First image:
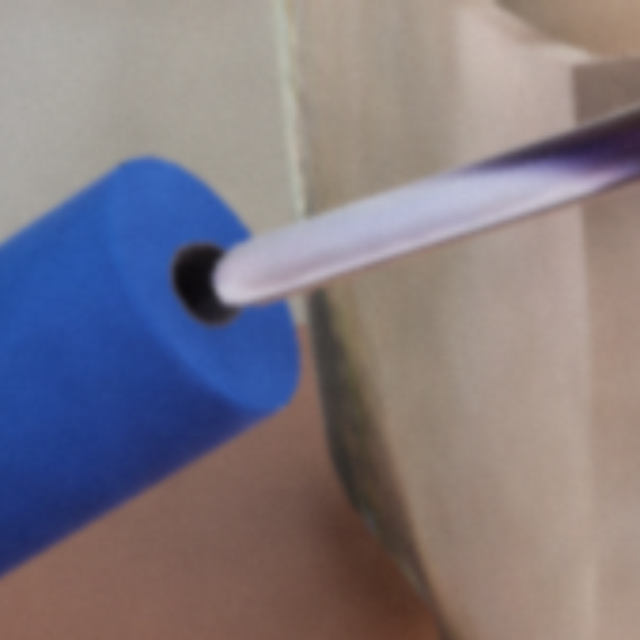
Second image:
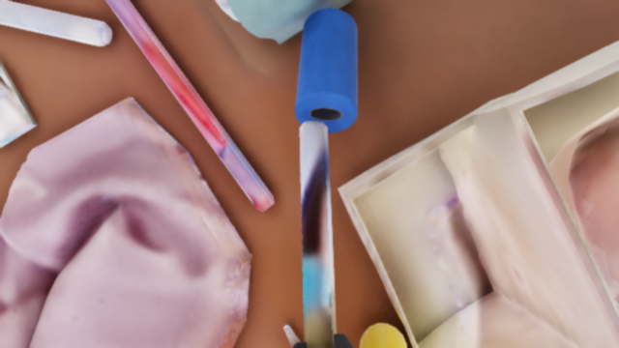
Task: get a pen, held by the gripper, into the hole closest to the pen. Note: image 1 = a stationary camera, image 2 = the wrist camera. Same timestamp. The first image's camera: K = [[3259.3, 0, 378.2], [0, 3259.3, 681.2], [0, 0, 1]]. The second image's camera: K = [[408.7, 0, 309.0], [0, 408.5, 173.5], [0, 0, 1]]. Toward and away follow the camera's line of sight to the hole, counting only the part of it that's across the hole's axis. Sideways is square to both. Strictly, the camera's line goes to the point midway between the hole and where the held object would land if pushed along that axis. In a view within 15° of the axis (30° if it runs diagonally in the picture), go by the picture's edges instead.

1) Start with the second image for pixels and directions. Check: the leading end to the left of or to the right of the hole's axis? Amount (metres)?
Left, 0.0040 m
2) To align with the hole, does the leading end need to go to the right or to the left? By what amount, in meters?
Right, 0.0040 m
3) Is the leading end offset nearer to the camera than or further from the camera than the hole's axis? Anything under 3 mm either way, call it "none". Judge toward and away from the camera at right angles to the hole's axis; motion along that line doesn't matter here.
none
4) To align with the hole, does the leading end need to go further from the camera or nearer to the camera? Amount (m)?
Nearer, 0.0006 m
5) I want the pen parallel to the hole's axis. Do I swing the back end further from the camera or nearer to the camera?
Nearer
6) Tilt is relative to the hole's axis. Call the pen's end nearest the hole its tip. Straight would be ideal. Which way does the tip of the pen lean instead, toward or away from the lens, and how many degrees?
Toward the lens, 12.0°
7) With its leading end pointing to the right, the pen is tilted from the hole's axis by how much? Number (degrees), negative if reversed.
-4.8
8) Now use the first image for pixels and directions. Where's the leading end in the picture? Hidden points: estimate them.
(229, 281)
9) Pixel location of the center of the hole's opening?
(209, 282)
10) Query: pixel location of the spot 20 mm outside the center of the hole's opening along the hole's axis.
(434, 141)
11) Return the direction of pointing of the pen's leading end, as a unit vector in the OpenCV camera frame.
[-0.90, 0.27, 0.35]
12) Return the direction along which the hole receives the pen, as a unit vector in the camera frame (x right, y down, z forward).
[-0.78, 0.42, 0.46]
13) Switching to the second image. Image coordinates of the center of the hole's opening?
(326, 114)
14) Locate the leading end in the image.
(313, 122)
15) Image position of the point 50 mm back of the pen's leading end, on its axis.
(318, 282)
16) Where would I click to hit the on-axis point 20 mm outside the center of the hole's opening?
(323, 165)
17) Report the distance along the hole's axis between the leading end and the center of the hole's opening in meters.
0.0034 m
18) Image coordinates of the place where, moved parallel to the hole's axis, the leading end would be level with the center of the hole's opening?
(313, 114)
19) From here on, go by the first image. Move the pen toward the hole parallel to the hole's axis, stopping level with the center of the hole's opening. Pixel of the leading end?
(191, 304)
